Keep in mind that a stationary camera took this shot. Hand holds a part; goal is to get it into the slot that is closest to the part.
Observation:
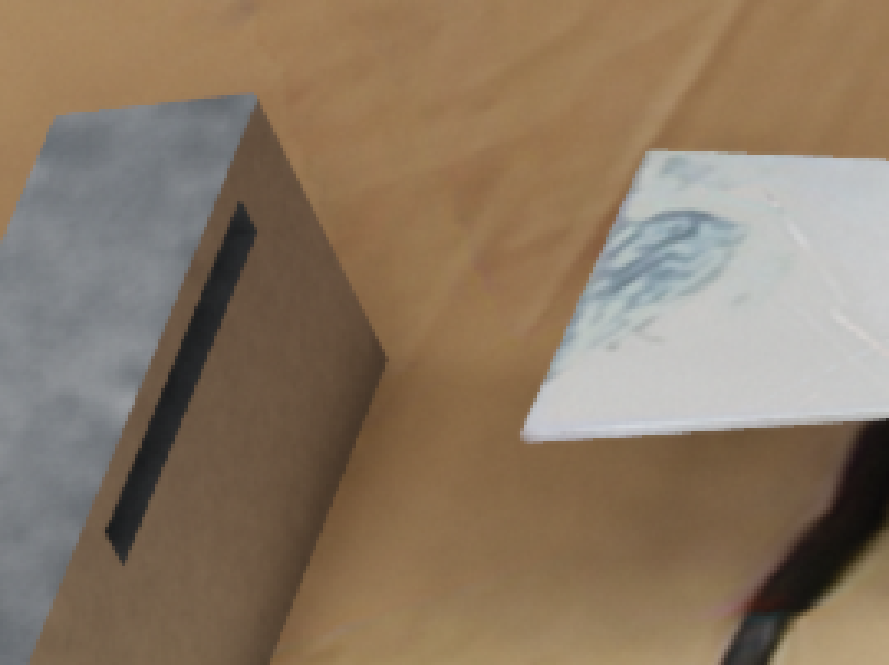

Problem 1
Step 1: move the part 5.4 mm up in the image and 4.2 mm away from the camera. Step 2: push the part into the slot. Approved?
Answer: No. That move goes the wrong way. Tilt the part's back end 5° up in the image and 4° towards the camera, pivoting on its leading end. Roll it 5° counterclockwise, as seen from its back end. Shift the part 5.4 mm down in the image and 4.2 mm away from the camera. Then guide it straight in.
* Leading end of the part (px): [584, 293]
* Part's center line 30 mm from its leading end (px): [844, 293]
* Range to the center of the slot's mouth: 89.6 cm
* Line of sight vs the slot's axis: 63°
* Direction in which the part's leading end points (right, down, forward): [-0.90, -0.01, 0.43]
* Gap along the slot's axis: 52.8 mm
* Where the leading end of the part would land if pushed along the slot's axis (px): [161, 333]
